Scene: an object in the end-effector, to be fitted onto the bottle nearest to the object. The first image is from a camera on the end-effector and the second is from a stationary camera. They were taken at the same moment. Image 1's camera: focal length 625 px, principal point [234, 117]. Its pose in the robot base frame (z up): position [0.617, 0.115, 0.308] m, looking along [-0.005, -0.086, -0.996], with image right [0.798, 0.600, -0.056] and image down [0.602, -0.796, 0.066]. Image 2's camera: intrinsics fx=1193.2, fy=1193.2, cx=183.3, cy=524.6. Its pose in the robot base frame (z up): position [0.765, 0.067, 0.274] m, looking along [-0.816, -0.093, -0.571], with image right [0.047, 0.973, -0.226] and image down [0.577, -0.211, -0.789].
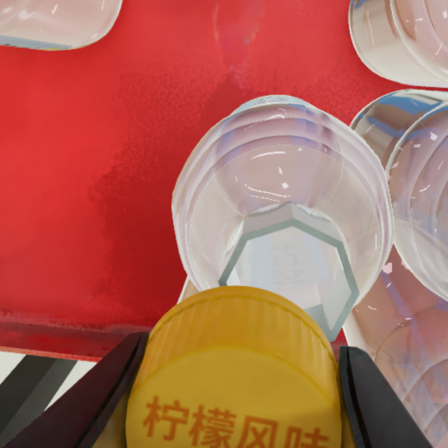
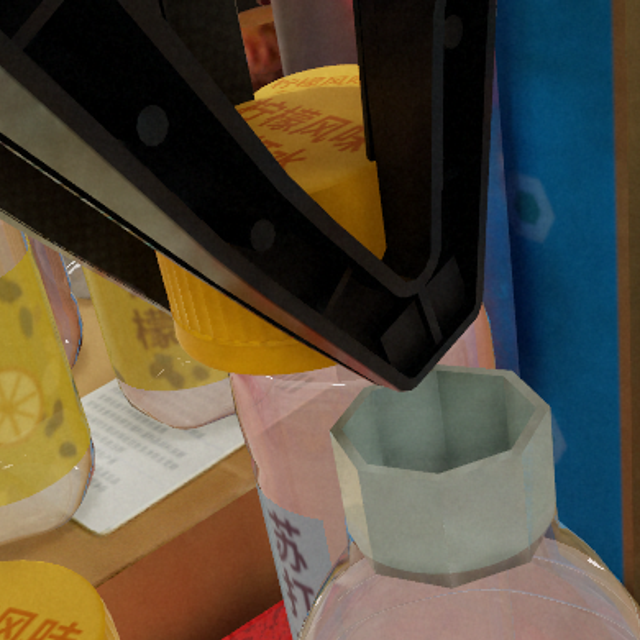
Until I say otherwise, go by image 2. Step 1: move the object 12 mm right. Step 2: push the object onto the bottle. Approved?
Yes. It's already straight, so go ahead.
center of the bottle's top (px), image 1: [289, 287]
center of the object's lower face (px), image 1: [237, 382]
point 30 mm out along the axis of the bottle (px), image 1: [295, 362]
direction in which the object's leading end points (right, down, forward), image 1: [0.06, -0.10, 0.99]
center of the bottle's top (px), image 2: [437, 419]
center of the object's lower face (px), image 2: [310, 299]
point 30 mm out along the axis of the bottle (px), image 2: [407, 180]
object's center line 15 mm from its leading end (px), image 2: [283, 173]
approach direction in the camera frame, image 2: [0.23, 0.79, 0.57]
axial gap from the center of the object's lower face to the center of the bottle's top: 18 mm
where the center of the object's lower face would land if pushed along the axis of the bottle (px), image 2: [335, 434]
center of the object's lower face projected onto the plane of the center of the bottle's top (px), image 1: [242, 333]
